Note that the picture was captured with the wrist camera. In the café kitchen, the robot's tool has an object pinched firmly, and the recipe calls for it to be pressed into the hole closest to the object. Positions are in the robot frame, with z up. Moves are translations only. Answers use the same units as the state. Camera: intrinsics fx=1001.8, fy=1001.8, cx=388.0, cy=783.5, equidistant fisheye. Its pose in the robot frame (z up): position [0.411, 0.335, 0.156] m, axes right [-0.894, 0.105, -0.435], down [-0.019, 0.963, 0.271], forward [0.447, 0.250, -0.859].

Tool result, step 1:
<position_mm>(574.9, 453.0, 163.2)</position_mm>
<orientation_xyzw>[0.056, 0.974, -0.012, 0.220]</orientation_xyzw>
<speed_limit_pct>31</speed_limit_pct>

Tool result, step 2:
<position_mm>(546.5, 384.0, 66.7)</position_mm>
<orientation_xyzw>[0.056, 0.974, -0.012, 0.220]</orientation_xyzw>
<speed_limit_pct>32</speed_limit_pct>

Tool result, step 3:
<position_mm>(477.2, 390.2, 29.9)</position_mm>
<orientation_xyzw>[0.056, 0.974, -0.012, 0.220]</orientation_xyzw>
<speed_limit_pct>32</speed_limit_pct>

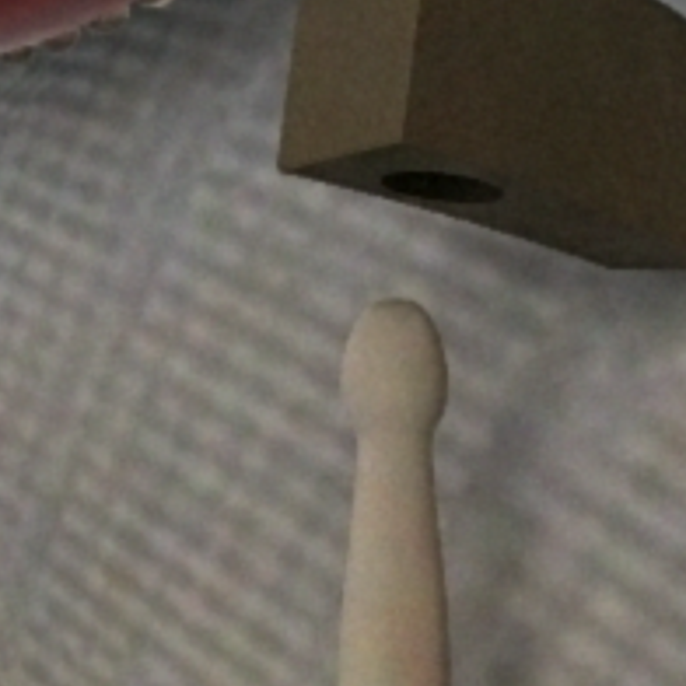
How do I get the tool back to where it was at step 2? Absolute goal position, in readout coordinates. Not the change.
(546.5, 384.0, 66.7)
